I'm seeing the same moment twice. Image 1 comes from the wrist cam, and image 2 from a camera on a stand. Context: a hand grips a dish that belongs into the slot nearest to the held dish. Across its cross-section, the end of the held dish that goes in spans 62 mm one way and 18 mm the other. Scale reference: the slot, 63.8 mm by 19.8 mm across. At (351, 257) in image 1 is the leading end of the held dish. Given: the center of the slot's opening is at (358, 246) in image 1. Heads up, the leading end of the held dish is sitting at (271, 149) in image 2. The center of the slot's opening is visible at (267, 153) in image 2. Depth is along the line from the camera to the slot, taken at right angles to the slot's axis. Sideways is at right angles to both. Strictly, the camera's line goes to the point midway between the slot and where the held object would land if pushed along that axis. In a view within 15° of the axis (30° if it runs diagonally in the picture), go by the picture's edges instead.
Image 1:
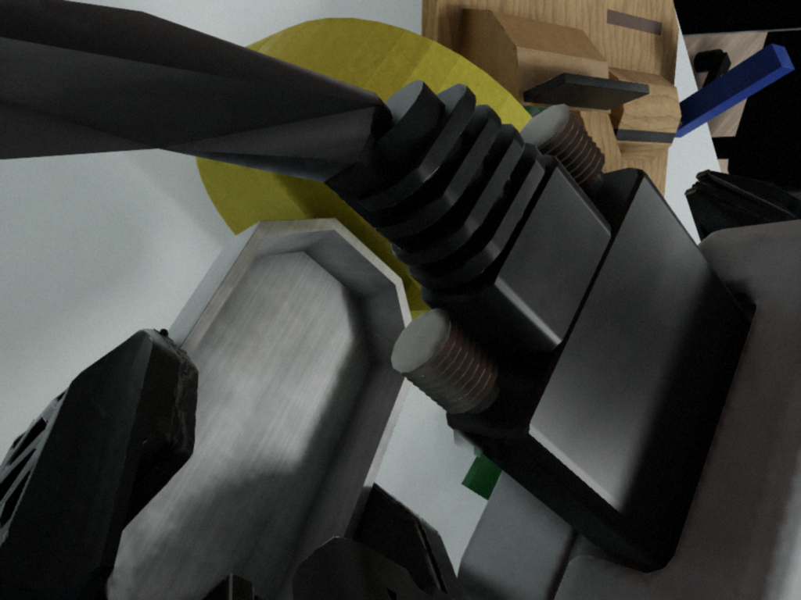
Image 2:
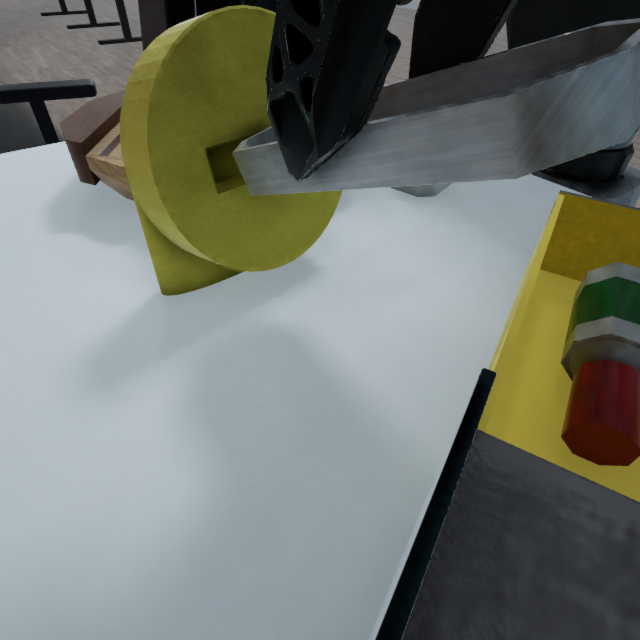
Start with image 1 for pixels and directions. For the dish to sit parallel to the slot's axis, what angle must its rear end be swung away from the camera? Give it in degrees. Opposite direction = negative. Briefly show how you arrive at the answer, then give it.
If it were straight, the dish would be seen about 62° from end-on
It's seen about 56° from end-on
Its rear end leans 62 - 56 = 6° towards the camera, so its leading end points away from the camera
Final answer: 6

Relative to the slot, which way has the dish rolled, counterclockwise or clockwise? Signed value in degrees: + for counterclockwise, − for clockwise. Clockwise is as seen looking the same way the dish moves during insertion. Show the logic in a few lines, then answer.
Across its leading end, its midline runs from (313, 223) to (386, 288)
Matched to the slot, that would run from (318, 221) to (381, 289)
So it's rolled about 8° counterclockwise
Final answer: 8

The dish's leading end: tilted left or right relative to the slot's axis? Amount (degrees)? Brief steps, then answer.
Leading end at (351, 257)
50 mm back along its center line: (278, 401)
If it were straight, that would be at (262, 399)
The difference has a component of 14.2 px right
At about 3.88 px/mm, that's 14.2 / 3.88 = 3.7 mm
Its rear end leans asin(3.7 / 50) = 4° that way, so its leading end points left
Final answer: left, 4 degrees

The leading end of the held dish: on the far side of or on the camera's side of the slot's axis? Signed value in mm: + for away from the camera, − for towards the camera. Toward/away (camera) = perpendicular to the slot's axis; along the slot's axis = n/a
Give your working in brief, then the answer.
Image 1: leading end at (351, 257), slot at (358, 246)
Image 2: leading end at (271, 149), slot at (267, 153)
Let g be the gap along the axis, d the offset away from image 1's camera, and s the offset to the right in image 1
s ≈ -0.1 mm
In image 1 it looks 3.8 mm out along the axis: 0.87 g + 0.49 d = 3.8
In image 2 it looks -1.7 mm across the axis (down is positive): 0.69 d - 0.72 s = -1.7
Solving: g = 5.8 mm, d = -2.6 mm
Final answer: -2.6

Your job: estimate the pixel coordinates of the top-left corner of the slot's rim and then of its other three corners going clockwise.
(269, 176), (310, 163), (437, 310), (394, 311)

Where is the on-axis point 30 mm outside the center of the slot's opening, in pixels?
(309, 324)

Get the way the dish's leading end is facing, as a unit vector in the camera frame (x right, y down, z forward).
[0.33, -0.77, 0.54]

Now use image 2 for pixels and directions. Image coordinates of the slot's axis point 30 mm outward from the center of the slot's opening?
(310, 155)

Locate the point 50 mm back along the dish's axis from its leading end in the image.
(349, 134)

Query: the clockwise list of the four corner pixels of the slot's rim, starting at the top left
(204, 148), (311, 116), (317, 157), (217, 194)

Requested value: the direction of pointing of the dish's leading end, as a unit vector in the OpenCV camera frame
[-0.67, -0.18, 0.72]

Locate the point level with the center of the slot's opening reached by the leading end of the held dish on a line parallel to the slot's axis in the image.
(264, 149)

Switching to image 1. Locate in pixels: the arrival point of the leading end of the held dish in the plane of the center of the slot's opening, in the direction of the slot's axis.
(360, 243)

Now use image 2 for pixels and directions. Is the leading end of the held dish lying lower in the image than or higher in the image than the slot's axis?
higher
